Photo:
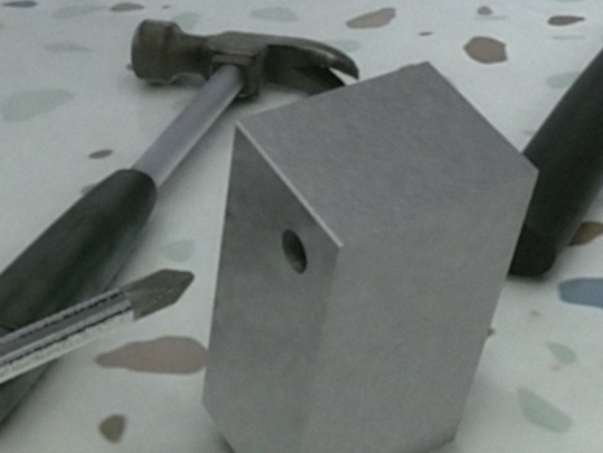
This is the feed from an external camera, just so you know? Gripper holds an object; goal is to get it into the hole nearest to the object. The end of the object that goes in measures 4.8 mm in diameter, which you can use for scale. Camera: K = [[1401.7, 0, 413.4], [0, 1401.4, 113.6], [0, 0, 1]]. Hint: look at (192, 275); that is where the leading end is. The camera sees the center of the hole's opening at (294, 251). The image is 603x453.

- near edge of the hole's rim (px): (304, 247)
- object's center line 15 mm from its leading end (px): (91, 320)
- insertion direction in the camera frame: [0.80, -0.27, 0.54]
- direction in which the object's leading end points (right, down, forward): [0.73, -0.29, 0.61]
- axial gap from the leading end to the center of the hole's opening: 0.0169 m
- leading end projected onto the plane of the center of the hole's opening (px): (301, 235)
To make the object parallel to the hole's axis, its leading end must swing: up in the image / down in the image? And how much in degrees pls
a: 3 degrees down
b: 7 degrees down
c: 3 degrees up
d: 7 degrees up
a
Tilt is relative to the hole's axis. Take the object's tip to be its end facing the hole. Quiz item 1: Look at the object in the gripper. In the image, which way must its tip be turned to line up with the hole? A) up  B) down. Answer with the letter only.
B
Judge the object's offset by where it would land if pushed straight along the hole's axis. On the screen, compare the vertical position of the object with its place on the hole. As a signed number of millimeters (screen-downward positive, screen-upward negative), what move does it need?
+1.7 mm
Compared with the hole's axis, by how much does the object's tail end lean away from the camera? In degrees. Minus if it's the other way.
-5
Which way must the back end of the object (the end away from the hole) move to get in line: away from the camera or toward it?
Away from the camera
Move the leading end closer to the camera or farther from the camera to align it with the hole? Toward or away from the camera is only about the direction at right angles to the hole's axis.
farther
